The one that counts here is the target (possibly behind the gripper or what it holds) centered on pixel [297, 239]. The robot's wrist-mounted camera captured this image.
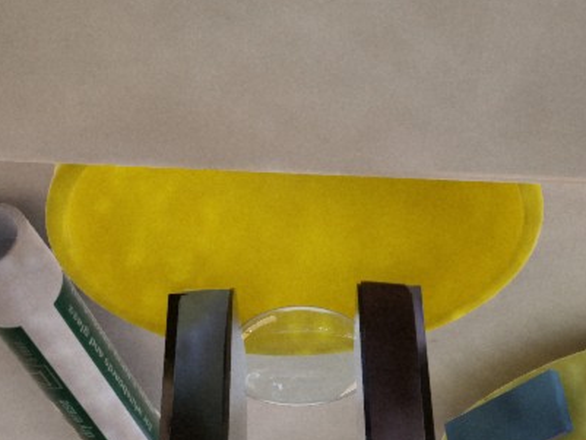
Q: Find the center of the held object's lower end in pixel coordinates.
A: [299, 324]
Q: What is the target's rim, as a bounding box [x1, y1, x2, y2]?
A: [68, 93, 522, 349]
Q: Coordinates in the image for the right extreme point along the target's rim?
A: [522, 235]
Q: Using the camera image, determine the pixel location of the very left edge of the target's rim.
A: [68, 243]
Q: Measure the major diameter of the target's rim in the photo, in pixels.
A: 455
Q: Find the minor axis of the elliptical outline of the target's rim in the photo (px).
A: 256
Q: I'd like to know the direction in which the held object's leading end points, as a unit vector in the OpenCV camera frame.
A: [-0.05, -0.76, 0.65]
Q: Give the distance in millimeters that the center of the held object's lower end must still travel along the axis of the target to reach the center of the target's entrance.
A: 7.2 mm
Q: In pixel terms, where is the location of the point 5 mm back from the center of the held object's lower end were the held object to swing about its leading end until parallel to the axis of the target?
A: [299, 362]
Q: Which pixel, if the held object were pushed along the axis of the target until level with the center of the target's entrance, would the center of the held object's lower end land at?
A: [298, 273]
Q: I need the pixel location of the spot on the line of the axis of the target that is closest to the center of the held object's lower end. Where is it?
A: [298, 291]
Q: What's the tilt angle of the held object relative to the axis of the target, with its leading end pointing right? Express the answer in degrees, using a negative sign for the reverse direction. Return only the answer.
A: 0
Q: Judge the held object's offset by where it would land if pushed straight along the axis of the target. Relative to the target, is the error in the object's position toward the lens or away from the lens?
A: Away from the lens
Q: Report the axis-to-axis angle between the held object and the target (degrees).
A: 1
